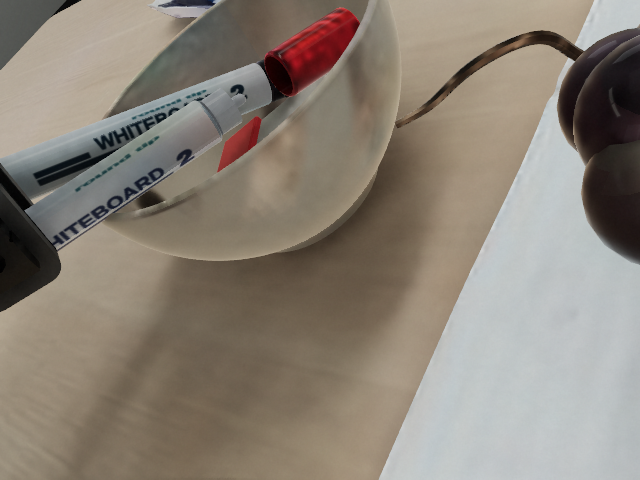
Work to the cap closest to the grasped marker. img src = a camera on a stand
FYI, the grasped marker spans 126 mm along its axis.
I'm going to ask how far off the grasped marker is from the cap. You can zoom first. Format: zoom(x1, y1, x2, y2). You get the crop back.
zoom(140, 0, 360, 220)
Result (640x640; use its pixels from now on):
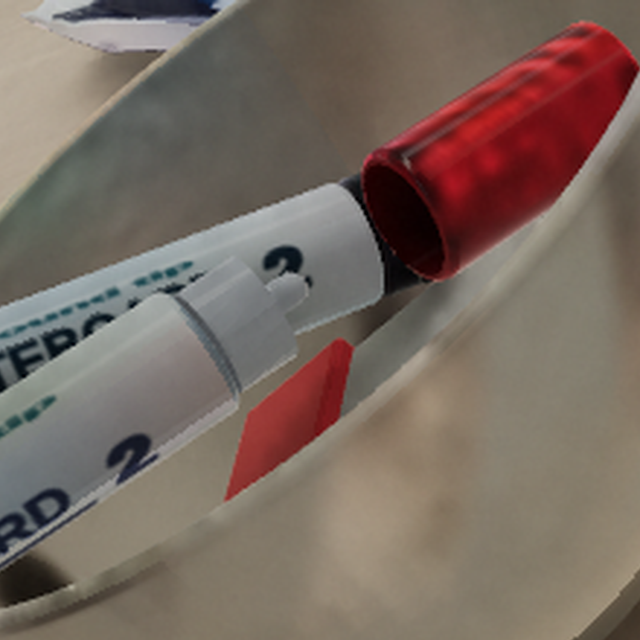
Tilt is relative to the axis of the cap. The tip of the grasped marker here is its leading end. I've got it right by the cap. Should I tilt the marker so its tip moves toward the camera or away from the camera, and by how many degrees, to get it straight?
Tip away from the camera, 7°
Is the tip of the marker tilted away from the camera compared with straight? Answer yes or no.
no
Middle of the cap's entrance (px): [404, 221]
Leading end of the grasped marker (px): [304, 280]
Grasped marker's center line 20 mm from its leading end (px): [141, 388]
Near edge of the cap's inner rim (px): [427, 205]
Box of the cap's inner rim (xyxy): [364, 164, 444, 275]
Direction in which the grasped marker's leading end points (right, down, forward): [0.78, -0.59, 0.21]
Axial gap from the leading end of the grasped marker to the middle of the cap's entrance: 13.1 mm
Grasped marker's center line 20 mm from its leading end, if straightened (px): [145, 385]
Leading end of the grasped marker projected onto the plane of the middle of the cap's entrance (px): [401, 216]
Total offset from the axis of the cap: 0.6 mm
